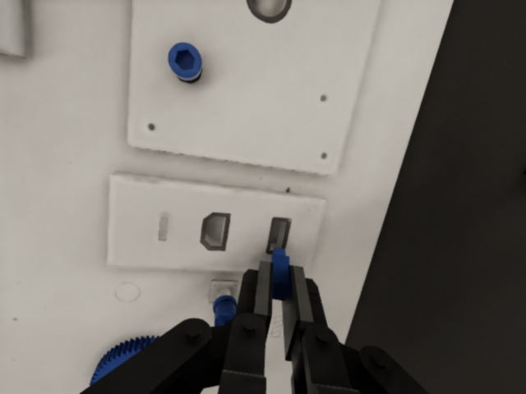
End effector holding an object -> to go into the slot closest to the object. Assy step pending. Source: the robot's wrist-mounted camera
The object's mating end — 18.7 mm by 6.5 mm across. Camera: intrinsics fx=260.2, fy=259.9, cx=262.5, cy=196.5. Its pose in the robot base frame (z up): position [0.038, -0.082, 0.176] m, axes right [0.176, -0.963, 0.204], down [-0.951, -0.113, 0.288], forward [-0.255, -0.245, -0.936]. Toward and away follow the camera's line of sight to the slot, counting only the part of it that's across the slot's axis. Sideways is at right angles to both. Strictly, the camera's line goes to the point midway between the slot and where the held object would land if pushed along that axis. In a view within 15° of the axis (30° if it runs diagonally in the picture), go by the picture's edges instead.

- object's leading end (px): [276, 262]
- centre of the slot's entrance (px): [278, 236]
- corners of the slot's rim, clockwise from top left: [275, 220], [287, 221], [281, 251], [269, 250]
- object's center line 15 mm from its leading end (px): [277, 277]
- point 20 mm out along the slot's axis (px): [288, 253]
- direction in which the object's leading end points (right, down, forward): [0.02, -0.30, 0.96]
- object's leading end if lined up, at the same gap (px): [282, 242]
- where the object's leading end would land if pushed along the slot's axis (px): [273, 255]

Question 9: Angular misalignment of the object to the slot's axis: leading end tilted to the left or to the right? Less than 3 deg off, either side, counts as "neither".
right

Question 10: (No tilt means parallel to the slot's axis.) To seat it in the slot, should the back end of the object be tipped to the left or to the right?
right

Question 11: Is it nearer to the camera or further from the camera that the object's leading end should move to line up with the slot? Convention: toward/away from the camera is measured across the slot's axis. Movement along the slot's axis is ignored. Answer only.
nearer

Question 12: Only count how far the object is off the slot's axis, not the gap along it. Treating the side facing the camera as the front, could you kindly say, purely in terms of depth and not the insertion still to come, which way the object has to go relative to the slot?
Toward the front

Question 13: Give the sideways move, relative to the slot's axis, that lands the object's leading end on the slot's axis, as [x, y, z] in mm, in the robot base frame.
[12.9, -0.6, 0.0]

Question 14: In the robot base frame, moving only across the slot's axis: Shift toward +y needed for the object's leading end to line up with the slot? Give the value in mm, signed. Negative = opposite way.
-0.6

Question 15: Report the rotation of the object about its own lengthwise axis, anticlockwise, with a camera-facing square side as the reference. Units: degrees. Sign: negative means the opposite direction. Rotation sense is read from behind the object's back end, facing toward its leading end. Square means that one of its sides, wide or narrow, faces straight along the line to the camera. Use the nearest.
-12.8

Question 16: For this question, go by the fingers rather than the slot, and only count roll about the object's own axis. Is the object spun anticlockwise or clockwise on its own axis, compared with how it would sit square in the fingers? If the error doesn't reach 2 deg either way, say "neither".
neither

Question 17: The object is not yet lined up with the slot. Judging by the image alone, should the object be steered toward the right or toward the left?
Toward the right

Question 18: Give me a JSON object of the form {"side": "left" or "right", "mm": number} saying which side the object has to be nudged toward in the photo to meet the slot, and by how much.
{"side": "right", "mm": 8.2}

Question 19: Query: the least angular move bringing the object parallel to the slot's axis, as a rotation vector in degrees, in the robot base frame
[13, 2, 0]
